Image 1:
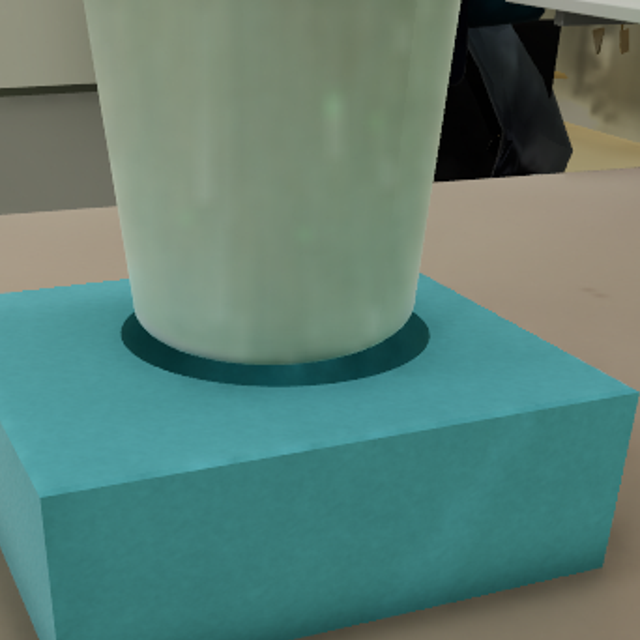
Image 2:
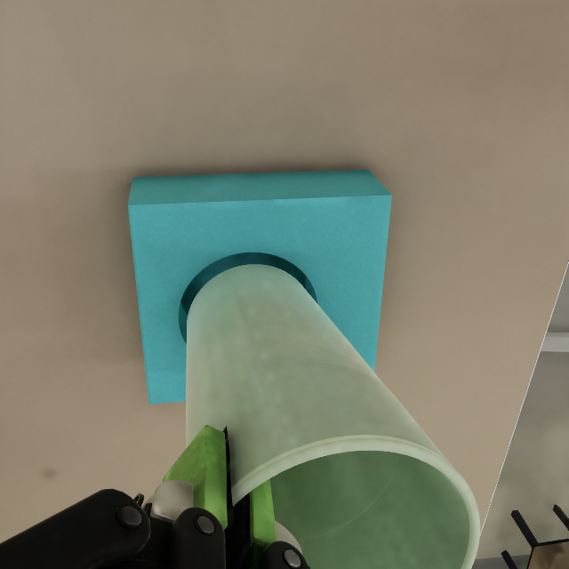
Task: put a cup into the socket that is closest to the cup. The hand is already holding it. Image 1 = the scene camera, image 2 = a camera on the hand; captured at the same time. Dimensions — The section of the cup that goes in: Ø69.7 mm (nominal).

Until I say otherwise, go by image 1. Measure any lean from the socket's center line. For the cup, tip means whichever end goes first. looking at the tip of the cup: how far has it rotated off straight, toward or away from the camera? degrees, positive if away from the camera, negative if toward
+4.8°
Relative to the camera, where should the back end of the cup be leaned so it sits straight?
Away from the camera
